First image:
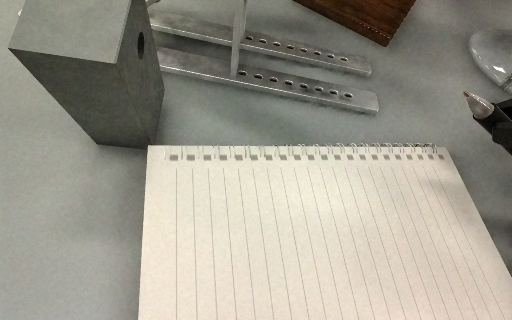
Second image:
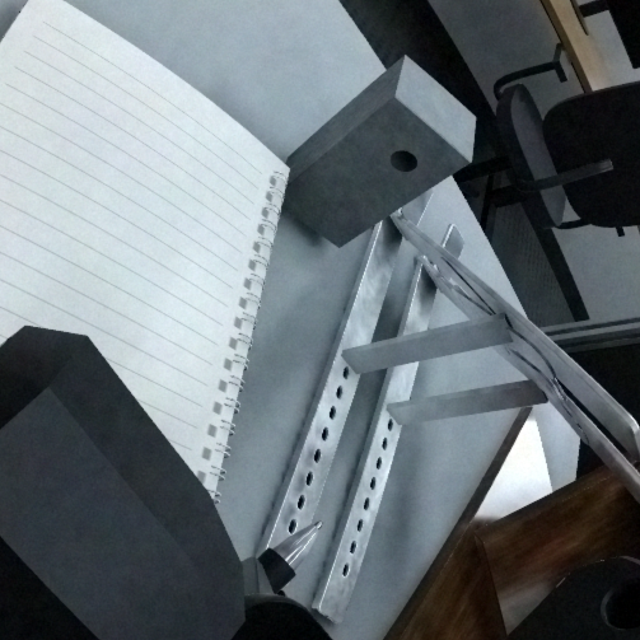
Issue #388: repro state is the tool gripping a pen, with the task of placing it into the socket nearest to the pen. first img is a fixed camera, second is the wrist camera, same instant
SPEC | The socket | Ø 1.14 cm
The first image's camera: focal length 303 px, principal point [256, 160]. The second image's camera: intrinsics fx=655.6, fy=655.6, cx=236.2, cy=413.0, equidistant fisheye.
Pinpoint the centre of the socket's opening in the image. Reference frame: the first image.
[141, 45]
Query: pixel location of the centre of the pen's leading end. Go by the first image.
[463, 91]
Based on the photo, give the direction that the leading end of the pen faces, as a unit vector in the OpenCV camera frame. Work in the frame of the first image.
[-0.80, -0.55, -0.26]
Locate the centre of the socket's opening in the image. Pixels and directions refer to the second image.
[403, 161]
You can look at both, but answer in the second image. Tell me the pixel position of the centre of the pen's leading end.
[322, 520]
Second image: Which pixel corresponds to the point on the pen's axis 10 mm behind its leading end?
[298, 545]
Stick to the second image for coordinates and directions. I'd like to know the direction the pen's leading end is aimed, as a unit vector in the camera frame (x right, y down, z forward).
[0.71, -0.64, 0.28]
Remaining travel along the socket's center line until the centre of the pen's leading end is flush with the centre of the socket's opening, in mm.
154.0 mm
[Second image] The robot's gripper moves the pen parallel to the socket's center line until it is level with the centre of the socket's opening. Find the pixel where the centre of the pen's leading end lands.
[409, 164]
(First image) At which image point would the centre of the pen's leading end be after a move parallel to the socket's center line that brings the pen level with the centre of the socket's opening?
[141, 40]
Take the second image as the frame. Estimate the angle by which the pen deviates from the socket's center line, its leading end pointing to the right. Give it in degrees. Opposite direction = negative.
28
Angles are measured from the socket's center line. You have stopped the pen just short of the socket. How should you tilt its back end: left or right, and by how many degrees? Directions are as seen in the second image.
Right, 28°
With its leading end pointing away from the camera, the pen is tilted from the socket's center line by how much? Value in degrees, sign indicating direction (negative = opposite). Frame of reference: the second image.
-1
